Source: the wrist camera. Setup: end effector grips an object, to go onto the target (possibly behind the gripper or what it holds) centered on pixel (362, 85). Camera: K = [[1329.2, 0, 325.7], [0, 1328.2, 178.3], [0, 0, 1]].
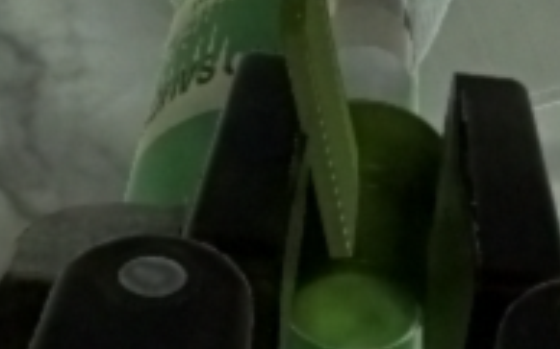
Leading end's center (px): (362, 152)
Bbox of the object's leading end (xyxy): [276, 88, 449, 211]
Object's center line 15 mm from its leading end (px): (354, 267)
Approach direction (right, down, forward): [0.06, -0.65, 0.76]
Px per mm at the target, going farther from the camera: 7.9
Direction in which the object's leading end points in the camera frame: [0.07, -0.71, 0.70]
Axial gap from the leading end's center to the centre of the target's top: 7.9 mm
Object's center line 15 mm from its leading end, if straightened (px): (356, 256)
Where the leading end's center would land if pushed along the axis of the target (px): (365, 104)
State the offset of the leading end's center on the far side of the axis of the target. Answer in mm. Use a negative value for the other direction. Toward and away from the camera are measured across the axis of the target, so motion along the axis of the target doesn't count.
2.5
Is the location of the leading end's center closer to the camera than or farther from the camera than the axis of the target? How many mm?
2.5 mm farther
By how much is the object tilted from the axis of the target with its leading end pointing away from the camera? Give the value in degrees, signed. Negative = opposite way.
-5
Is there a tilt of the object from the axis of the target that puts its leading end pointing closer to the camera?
Yes
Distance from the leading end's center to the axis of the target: 2.5 mm
